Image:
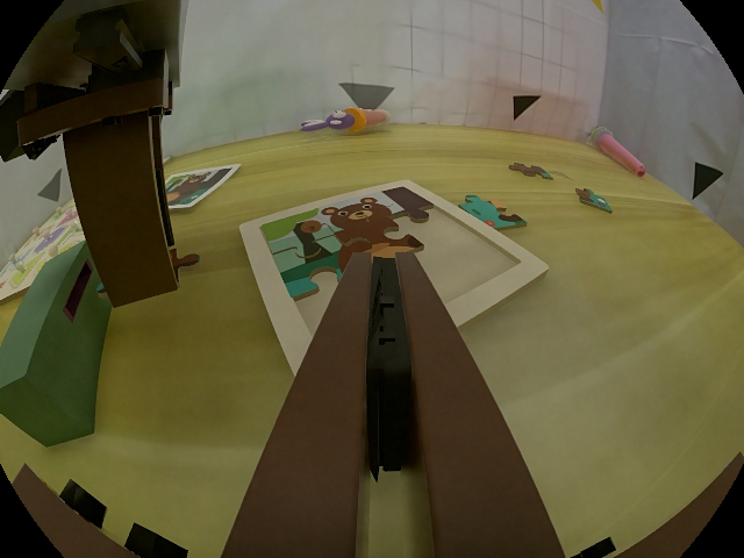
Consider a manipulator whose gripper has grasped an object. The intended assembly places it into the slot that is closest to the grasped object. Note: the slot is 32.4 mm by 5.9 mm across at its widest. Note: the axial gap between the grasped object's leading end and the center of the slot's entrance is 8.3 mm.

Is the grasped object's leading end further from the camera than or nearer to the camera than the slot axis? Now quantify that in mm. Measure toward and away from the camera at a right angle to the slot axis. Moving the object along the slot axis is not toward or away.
further, 1.0 mm

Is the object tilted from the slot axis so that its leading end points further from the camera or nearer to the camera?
nearer

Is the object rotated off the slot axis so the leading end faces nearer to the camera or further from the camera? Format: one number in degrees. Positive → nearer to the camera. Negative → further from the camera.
+8.5

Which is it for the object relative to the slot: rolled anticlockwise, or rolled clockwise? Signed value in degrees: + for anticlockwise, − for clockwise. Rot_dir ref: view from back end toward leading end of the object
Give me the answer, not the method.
-0.2
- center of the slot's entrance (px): (79, 287)
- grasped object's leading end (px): (97, 291)
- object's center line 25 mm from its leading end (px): (147, 275)
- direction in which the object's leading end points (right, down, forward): [-0.81, 0.26, -0.52]
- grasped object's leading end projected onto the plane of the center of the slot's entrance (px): (84, 297)
